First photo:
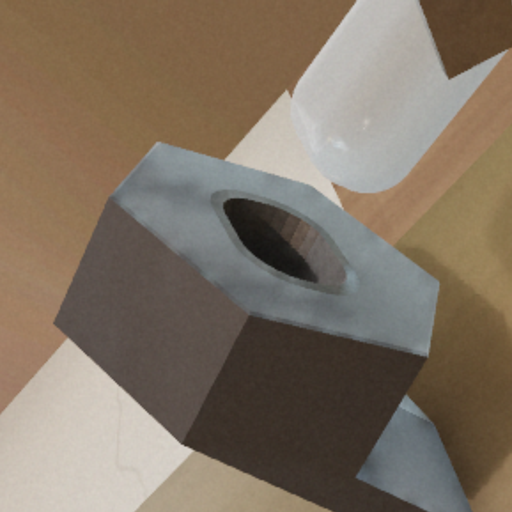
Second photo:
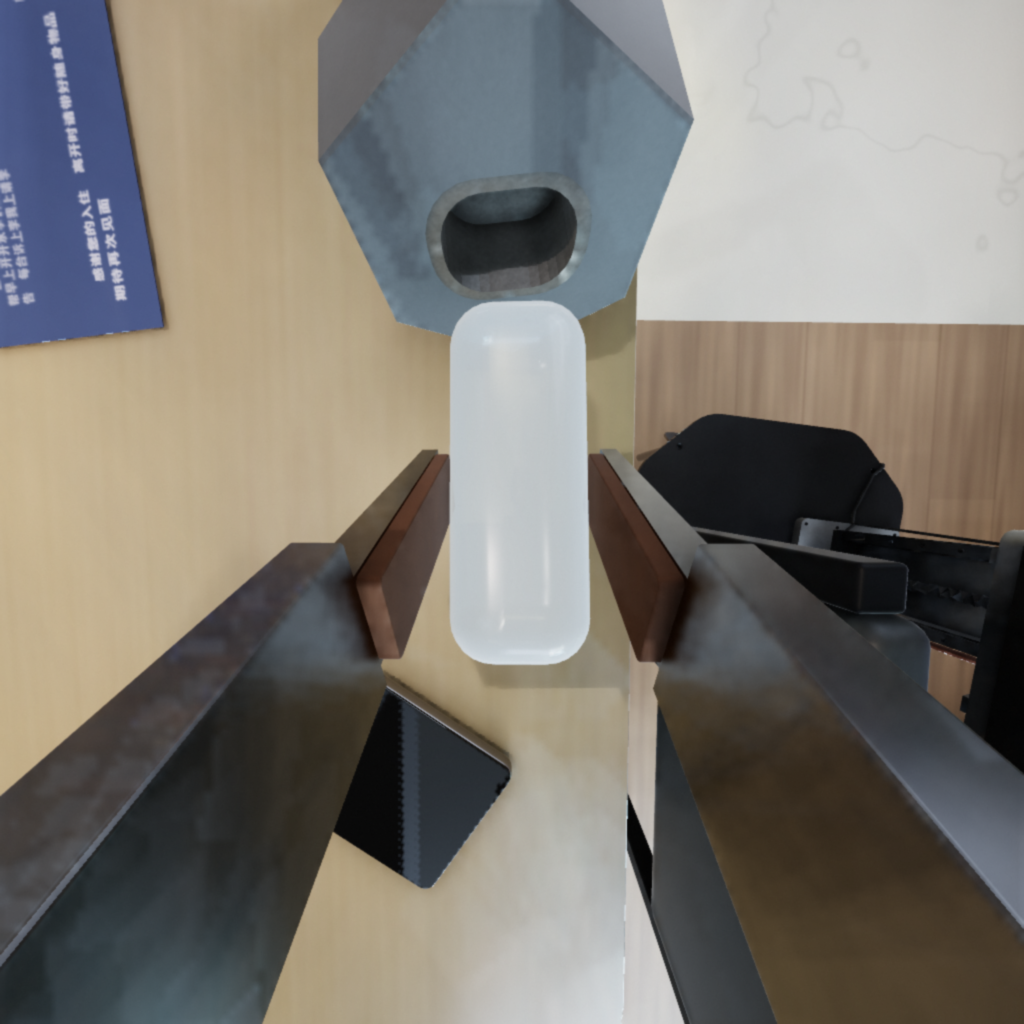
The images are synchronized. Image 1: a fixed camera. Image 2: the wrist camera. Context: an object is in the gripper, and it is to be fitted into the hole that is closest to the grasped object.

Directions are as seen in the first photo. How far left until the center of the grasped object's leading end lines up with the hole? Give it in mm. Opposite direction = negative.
0.1
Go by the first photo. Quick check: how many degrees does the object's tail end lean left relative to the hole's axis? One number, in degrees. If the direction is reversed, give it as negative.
-10
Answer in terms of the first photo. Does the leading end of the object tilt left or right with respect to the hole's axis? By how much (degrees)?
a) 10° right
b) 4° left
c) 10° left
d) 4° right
c
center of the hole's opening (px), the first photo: (284, 240)
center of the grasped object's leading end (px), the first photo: (324, 163)
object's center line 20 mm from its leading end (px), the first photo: (378, 93)
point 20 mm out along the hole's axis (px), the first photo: (322, 166)
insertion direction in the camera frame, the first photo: [-0.38, 0.80, 0.47]
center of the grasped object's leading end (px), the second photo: (517, 314)
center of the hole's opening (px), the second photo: (509, 247)
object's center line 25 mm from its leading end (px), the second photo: (518, 409)
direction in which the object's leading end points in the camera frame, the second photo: [-0.01, -1.00, 0.04]
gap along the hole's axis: 20.8 mm
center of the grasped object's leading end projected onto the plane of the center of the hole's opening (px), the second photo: (508, 247)
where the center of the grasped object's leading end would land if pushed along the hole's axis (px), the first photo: (284, 240)
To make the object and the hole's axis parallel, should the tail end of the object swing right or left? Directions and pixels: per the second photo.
right
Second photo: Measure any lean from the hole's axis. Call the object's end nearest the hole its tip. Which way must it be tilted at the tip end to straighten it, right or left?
left
